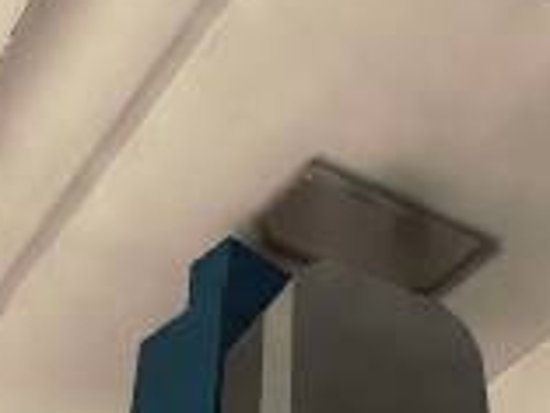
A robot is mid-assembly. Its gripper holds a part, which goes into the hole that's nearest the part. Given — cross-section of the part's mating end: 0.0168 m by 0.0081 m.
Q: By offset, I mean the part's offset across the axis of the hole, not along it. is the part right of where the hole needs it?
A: no

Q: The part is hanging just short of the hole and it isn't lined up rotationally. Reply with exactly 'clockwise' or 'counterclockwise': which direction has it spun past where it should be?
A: clockwise

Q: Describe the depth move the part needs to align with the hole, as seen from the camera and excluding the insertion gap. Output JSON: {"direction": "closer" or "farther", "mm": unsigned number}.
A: {"direction": "closer", "mm": 3.8}

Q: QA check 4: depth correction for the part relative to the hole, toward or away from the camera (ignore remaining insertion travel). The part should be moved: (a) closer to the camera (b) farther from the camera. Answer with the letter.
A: a

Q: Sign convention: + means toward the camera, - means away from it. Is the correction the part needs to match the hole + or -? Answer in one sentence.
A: The correction is +.
